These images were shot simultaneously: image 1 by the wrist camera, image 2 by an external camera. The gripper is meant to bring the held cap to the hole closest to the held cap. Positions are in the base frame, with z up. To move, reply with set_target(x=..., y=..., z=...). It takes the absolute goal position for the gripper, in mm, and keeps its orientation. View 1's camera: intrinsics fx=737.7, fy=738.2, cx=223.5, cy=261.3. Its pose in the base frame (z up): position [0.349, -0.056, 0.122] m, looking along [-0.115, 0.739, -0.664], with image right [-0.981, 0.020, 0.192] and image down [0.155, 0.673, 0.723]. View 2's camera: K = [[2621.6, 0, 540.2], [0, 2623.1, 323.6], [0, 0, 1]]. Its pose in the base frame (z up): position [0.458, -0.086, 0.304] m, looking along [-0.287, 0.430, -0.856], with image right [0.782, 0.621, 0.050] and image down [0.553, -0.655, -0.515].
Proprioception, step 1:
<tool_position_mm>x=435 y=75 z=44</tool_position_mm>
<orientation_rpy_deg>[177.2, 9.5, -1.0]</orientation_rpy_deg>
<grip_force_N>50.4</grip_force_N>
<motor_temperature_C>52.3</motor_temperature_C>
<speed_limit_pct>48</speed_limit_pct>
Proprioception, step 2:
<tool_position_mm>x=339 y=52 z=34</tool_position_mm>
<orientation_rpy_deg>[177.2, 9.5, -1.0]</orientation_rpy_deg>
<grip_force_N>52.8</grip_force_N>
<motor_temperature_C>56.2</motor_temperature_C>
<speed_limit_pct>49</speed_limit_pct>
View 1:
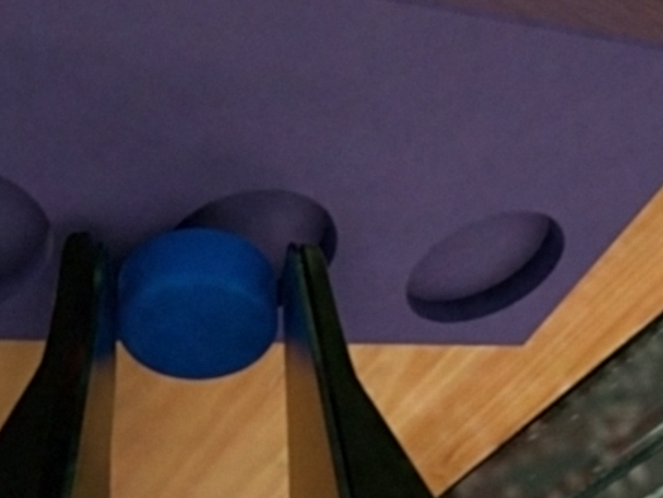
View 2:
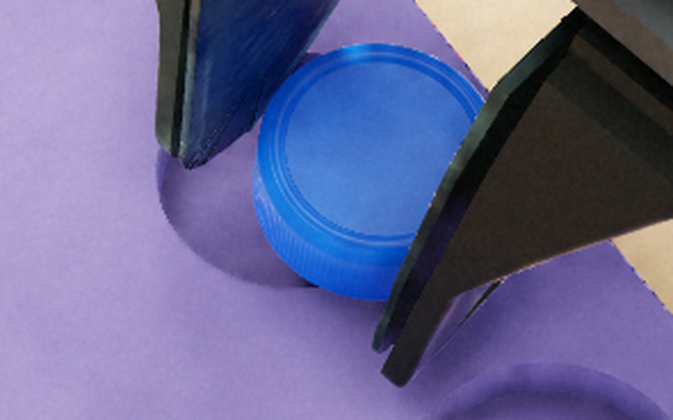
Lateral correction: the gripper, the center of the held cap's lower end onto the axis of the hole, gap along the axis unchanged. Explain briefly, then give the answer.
Now at x=339 y=52 z=34
Move by x=-11 y=-2 z=0
x: 339 - 11 = 328
y: 52 - 2 = 50
z: 34 + 0 = 34
=> set_target(x=328, y=50, z=34)
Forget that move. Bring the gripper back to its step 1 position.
set_target(x=435, y=75, z=44)
